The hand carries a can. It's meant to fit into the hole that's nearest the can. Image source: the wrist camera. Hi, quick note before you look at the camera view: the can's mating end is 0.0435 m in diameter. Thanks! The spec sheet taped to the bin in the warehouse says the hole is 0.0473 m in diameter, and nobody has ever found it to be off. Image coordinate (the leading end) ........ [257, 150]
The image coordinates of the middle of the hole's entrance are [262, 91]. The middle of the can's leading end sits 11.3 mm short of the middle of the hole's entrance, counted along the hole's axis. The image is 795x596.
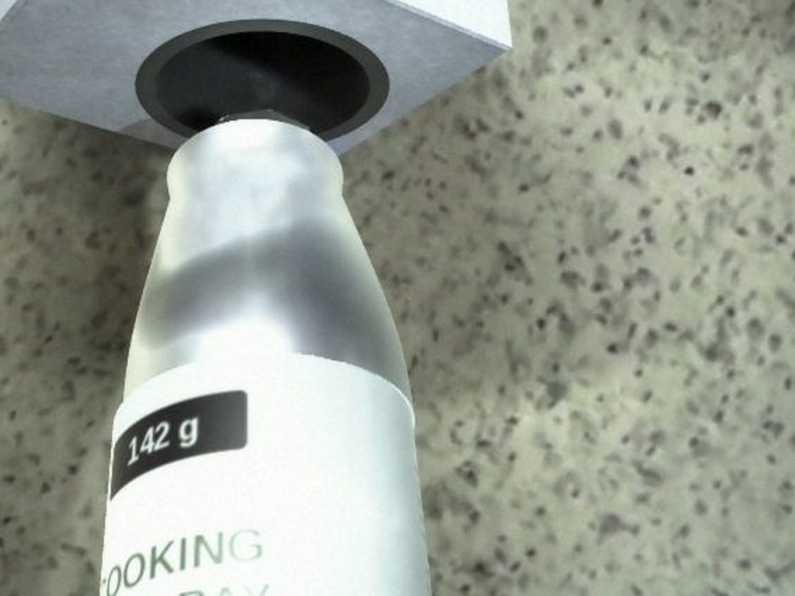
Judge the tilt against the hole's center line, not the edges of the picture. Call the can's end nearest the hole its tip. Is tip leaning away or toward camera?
away

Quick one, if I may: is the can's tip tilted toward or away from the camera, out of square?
Away

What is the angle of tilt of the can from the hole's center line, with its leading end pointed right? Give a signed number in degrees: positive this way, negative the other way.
-0.6

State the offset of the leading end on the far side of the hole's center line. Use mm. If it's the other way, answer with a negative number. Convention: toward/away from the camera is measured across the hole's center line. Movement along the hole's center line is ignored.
5.7

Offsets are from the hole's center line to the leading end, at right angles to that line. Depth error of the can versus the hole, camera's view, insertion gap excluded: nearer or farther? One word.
farther

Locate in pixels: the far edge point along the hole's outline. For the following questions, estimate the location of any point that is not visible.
[262, 142]

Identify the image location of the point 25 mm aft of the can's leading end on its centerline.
[259, 241]

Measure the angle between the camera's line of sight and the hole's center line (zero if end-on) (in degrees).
60.0

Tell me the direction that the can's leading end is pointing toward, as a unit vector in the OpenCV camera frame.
[-0.03, -0.77, 0.64]

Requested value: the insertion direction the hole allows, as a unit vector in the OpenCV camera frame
[-0.01, -0.91, 0.42]

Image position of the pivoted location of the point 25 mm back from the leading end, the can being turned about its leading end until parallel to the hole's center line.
[257, 257]

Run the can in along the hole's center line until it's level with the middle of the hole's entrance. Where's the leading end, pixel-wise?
[257, 104]
